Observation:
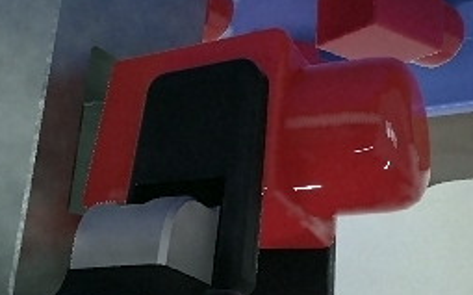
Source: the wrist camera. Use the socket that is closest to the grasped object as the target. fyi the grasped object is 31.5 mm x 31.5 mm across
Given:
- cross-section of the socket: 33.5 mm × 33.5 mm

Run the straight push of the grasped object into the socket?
Not yet. Swing the grasped object's rear end 4° down in the image, pivoting on its leading end. Roll it 10° counterclockwise, as seen from its rear end. Shift the grasped object 3.2 mm up in the image. Then slide it straight in.
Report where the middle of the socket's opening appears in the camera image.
(131, 145)
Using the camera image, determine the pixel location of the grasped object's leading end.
(145, 159)
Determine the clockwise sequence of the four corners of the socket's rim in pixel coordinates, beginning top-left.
(91, 43), (180, 95), (165, 231), (66, 212)
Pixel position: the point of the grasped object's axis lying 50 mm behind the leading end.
(379, 134)
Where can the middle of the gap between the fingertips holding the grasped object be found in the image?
(253, 116)
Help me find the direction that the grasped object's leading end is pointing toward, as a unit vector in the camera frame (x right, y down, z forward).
[-0.87, 0.10, 0.48]
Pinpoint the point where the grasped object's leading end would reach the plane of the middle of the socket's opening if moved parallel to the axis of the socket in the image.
(132, 159)
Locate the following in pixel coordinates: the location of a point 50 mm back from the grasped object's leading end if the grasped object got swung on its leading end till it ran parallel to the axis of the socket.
(382, 156)
